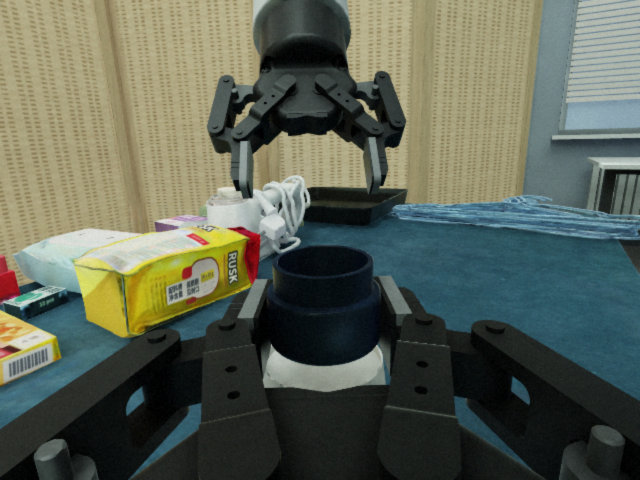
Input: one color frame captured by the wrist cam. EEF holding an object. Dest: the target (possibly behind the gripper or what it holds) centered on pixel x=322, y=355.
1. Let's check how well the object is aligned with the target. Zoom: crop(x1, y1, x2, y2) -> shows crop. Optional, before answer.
crop(200, 140, 540, 480)
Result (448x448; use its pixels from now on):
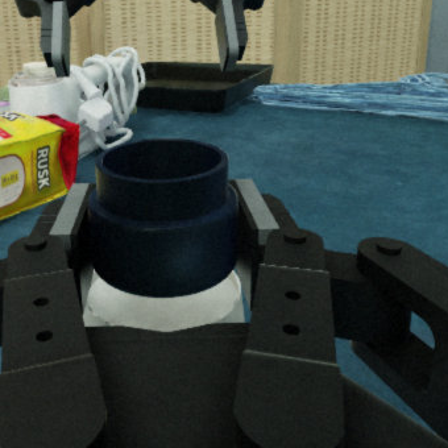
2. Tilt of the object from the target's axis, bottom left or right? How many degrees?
0 deg
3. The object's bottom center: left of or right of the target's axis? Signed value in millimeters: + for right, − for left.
+1.1
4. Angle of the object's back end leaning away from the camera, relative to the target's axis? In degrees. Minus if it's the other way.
-1
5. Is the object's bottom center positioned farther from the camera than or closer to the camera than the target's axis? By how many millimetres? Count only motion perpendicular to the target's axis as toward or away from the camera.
Closer, 21.1 mm
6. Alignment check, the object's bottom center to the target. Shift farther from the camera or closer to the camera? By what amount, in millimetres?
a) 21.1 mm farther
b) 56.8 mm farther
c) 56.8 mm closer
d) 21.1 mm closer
a
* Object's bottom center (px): (164, 258)
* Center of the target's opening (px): (161, 284)
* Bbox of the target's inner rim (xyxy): [86, 247, 237, 333]
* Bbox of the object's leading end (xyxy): [92, 226, 236, 301]
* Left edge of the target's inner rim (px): (85, 286)
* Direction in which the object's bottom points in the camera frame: [0.03, 0.96, 0.28]
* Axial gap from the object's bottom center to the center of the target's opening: 21.5 mm
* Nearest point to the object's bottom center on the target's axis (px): (159, 226)
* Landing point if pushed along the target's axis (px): (166, 323)
